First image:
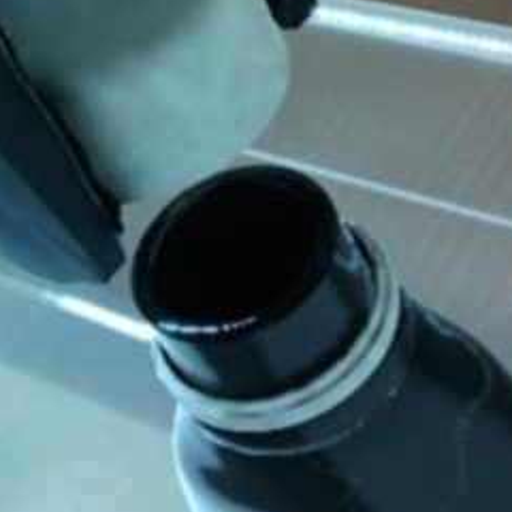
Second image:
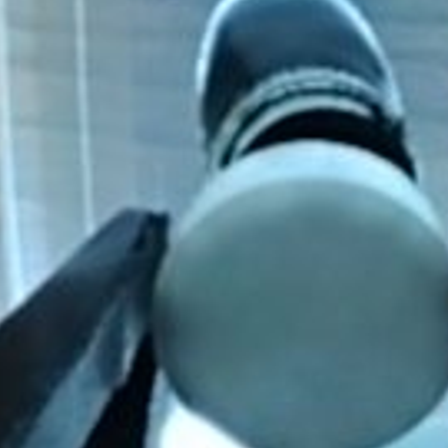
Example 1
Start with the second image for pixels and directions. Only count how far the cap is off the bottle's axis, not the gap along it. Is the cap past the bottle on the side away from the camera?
Yes
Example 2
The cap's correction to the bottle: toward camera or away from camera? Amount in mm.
Toward camera, 2.1 mm.
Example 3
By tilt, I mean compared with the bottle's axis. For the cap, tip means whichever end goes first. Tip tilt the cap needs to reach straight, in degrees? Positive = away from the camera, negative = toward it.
-2°
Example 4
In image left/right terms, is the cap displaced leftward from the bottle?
Yes
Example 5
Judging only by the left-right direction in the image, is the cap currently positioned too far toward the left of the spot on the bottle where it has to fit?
Yes
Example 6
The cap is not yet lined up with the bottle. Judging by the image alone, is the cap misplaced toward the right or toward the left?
Toward the left
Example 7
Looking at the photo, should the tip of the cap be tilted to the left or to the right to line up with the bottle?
To the left.
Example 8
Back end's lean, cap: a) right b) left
b
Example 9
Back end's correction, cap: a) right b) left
a
